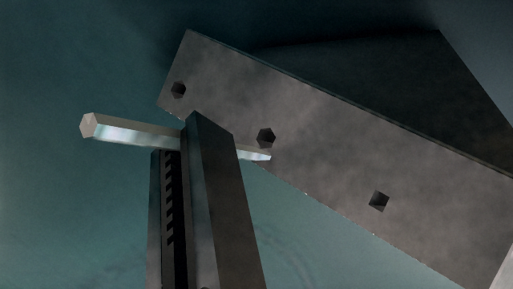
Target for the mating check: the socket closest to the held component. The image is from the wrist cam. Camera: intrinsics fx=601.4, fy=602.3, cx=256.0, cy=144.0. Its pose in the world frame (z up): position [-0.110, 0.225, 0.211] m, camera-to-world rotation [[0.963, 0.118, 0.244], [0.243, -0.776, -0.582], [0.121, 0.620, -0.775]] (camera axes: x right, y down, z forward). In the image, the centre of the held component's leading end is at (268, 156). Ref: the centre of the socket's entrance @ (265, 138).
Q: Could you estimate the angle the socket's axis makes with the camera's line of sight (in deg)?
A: 34.9

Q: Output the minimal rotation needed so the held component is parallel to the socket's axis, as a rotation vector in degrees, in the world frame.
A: [0, 0, 0]

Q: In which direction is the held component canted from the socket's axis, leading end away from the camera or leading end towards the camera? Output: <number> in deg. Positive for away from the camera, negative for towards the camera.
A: -0.1

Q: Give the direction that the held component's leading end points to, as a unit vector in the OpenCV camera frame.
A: [0.57, 0.12, 0.81]

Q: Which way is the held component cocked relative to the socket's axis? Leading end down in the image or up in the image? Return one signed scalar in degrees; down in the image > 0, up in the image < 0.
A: -0.4

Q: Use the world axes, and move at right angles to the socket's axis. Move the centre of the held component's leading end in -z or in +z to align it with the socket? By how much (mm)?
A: 7 mm -z

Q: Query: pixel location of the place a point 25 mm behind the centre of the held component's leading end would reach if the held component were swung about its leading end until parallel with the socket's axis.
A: (215, 146)

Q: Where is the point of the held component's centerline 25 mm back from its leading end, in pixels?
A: (215, 147)

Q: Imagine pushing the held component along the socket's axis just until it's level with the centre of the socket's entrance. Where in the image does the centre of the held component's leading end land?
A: (278, 158)

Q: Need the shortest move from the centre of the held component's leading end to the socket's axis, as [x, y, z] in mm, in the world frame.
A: [-3.5, 1.8, -7.1]

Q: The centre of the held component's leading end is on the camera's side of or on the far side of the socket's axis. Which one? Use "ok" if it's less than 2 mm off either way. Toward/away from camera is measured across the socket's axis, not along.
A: camera's side
